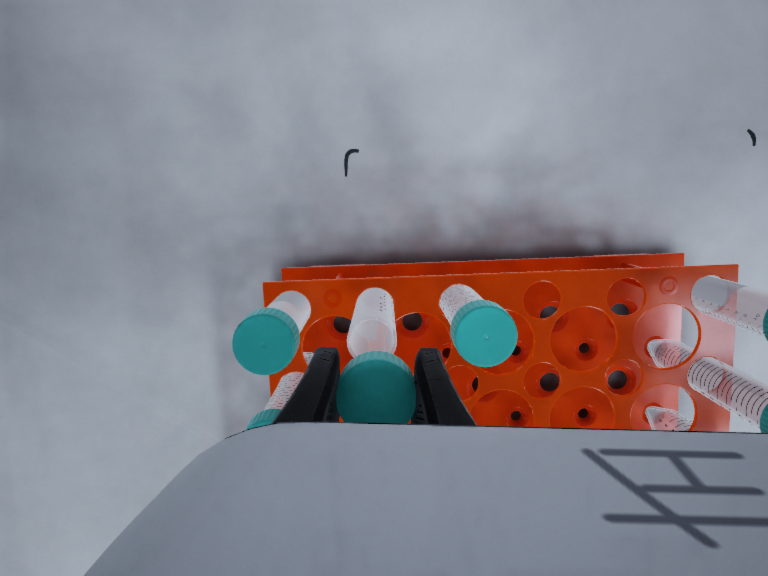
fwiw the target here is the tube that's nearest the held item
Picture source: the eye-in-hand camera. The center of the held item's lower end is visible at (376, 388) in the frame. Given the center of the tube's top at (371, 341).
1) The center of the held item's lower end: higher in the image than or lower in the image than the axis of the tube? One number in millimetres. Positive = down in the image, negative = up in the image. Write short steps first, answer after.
Leading end at (376, 388), tube at (371, 341)
Gap along the axis ≈ 33.5 mm
Pushed straight on, it lands at (377, 355)
Its miss has a component of 14.3 px down in the image
Scale that way ≈ 2.92 px/mm
Offset = 14.3 / 2.92 = 4.9 mm
So: 4.9
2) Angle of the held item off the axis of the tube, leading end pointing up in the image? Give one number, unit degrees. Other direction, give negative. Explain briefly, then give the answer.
Leading end at (376, 388)
10 mm back along its center line: (376, 399)
If it were straight, that would be at (376, 401)
The difference has a component of 2.2 px up in the image
At about 3.7 px/mm, that's 2.2 / 3.7 = 0.6 mm
Its tail end leans asin(0.6 / 10) = 3° that way, so its leading end points down in the image
So: -3
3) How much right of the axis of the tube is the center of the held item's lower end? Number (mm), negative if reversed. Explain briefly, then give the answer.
Leading end at (376, 388), tube at (371, 341)
Gap along the axis ≈ 33.5 mm
Pushed straight on, it lands at (377, 355)
Its miss has a component of 6.0 px right
Scale that way ≈ 3.01 px/mm
Offset = 6.0 / 3.01 = 2.0 mm
So: 2.0
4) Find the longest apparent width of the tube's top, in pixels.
51
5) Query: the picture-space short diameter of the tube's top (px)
49
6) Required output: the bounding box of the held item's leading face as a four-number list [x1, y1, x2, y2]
[337, 350, 415, 426]
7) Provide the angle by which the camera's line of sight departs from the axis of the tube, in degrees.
14
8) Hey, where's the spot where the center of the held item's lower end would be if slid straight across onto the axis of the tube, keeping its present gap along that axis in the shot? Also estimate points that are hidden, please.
(369, 371)
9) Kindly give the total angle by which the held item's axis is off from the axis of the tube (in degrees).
3
